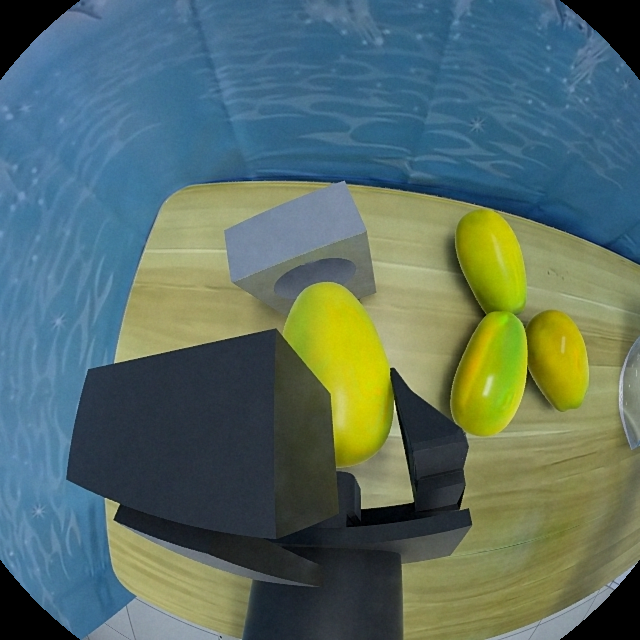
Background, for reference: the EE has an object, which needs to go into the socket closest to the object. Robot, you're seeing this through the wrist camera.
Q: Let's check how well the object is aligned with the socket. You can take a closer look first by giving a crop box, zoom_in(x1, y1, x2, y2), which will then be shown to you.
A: zoom_in(180, 170, 550, 540)
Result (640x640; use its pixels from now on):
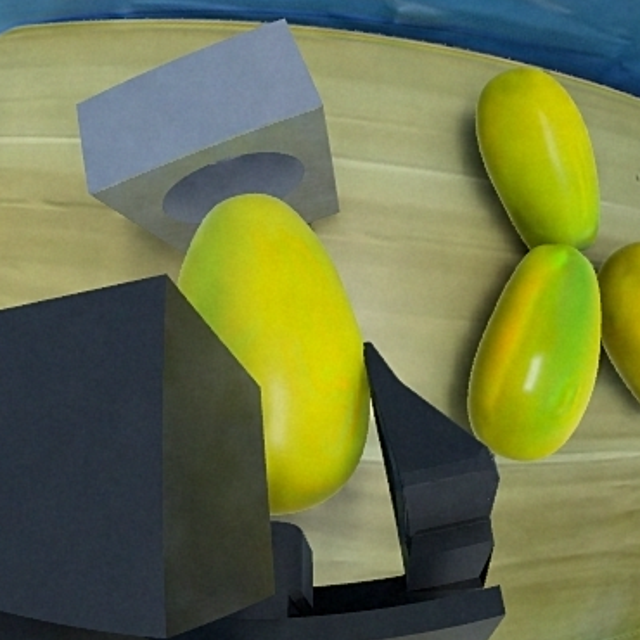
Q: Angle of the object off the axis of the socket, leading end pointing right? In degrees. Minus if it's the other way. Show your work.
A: Leading end at [247, 211]
50 mm back along its center line: [262, 331]
If it were straight, that would be at [283, 333]
The difference has a component of 19.5 px left
At about 2.77 px/mm, that's 19.5 / 2.77 = 7.0 mm
Its rear end leans asin(7.0 / 50) = 8° that way, so its leading end points right
Final answer: 8
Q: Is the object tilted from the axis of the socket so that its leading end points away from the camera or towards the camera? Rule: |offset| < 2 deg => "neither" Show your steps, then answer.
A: If it were straight, the object would be seen about 69° from end-on
It's seen about 57° from end-on
Its rear end leans 69 - 57 = 12° towards the camera, so its leading end points away from the camera
Final answer: Away
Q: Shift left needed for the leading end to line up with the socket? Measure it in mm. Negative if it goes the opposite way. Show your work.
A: Leading end at [247, 211], socket at [234, 191]
Gap along the axis ≈ 10.0 mm
Pushed straight in, it lands at [241, 189]
Its miss has a component of 6.8 px right
Scale that way ≈ 2.47 px/mm
Offset = 6.8 / 2.47 = 2.8 mm
Final answer: 2.8
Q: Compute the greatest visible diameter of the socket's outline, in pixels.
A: 148 px
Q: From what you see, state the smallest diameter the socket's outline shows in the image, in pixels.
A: 59 px
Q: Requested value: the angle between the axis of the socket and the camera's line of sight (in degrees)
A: 66 deg
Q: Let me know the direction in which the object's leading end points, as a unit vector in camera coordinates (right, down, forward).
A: [-0.10, -0.88, 0.46]
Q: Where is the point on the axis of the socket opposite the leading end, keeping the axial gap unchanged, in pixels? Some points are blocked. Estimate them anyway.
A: [241, 213]
